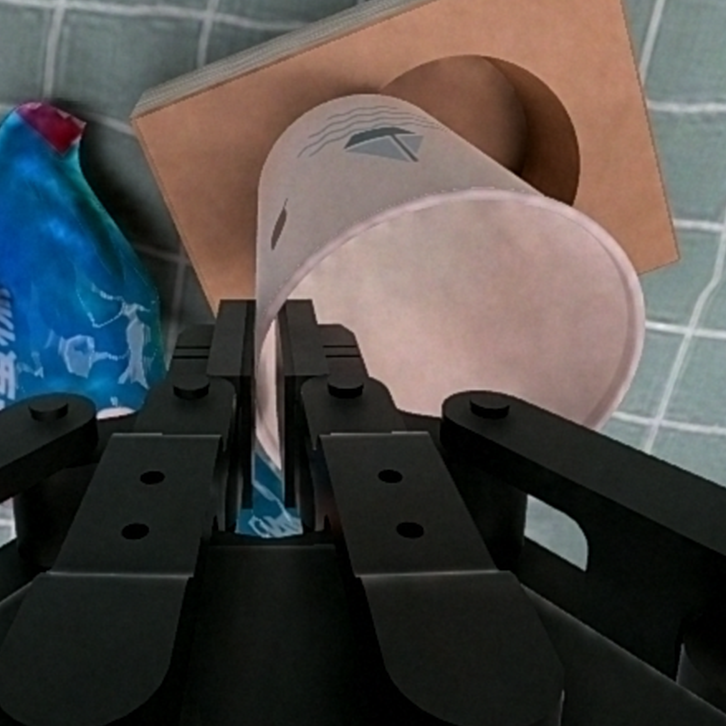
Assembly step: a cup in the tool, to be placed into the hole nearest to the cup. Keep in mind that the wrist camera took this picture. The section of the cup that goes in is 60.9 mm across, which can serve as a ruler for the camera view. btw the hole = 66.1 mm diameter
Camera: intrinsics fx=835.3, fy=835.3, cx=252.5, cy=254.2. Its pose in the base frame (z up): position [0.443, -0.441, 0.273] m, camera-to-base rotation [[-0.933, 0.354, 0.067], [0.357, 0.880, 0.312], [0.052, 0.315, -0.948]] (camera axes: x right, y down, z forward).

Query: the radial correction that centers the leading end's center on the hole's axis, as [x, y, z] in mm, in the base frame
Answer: [-26.9, 10.8, 0.0]
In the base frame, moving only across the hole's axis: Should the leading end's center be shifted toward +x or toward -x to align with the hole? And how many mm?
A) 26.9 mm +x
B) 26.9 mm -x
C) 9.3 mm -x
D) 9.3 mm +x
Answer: B
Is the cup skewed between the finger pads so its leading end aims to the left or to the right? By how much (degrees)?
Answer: left, 6°
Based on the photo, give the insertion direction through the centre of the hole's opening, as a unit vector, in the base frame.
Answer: [0.00, 0.00, -1.00]
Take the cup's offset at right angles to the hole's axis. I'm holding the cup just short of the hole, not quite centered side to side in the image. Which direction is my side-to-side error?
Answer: Leftward.
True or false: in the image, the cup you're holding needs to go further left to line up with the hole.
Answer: False
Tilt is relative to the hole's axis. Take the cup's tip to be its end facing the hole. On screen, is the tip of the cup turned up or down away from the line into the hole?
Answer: up
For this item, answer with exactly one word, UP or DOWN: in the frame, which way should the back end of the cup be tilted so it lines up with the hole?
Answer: UP
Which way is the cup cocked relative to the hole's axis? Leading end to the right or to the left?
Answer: left
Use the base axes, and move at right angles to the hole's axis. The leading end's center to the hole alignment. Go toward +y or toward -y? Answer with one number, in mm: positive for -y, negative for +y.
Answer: -10.8
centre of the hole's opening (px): (458, 180)
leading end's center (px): (355, 186)
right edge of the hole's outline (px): (579, 179)
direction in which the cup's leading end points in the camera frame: [-0.11, -0.50, 0.86]
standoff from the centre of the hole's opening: 6.5 mm
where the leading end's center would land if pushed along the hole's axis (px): (351, 180)
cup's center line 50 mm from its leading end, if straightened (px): (397, 244)
